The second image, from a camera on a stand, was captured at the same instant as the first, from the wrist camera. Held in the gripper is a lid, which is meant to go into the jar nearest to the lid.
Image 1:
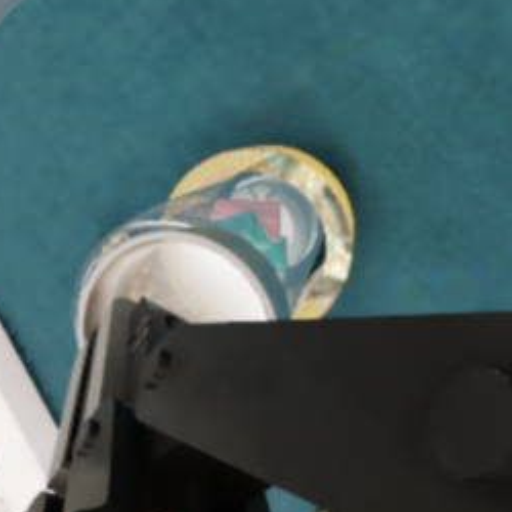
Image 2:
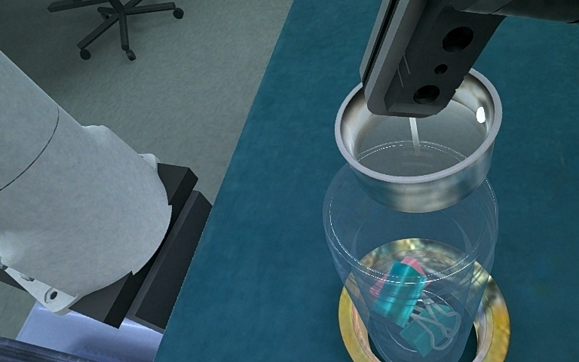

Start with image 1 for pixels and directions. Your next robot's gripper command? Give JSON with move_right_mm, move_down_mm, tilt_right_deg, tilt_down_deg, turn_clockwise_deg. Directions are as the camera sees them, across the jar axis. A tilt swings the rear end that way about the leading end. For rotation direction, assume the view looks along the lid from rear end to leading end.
{"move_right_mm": -14.2, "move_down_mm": 6.3, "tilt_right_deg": 3, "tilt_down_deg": 2, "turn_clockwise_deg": 0}
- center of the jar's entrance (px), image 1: (166, 320)
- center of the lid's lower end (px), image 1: (203, 313)
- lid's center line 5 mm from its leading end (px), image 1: (197, 319)
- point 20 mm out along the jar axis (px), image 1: (139, 345)
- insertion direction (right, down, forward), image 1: [0.23, -0.11, 0.97]
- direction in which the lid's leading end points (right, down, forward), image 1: [0.28, -0.07, 0.96]
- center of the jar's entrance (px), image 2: (404, 203)
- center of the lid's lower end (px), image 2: (418, 154)
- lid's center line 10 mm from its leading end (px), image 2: (415, 137)
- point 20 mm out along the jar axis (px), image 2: (401, 173)
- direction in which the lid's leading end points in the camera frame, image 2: [0.35, 0.54, 0.77]
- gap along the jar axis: 10.0 mm
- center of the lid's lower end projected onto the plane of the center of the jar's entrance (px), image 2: (418, 170)
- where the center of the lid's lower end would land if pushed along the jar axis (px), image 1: (213, 303)

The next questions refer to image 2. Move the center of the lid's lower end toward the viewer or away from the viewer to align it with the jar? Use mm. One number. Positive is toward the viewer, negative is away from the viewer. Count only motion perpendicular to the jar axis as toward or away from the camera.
14.4

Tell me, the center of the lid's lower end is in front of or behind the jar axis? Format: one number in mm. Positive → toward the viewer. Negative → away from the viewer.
-14.4
